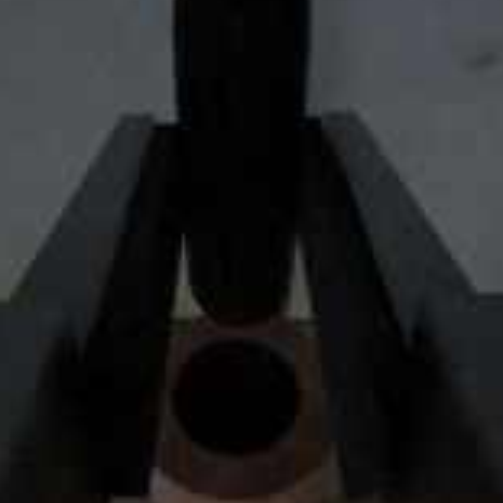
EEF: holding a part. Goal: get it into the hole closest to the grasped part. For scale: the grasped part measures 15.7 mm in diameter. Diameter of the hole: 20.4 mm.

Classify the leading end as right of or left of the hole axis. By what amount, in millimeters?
0.4 mm right
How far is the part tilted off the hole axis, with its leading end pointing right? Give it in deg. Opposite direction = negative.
0
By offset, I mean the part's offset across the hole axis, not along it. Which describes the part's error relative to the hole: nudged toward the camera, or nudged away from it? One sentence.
It's nudged away from the camera.
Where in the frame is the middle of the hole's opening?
(236, 393)
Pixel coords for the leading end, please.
(239, 297)
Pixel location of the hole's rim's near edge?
(236, 452)
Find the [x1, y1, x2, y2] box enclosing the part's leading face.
[197, 264, 281, 333]
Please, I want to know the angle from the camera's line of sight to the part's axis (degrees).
35
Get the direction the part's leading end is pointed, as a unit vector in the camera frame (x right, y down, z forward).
[-0.01, 0.66, 0.75]
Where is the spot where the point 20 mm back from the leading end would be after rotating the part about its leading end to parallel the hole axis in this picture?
(240, 207)
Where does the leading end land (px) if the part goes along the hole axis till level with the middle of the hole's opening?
(238, 359)
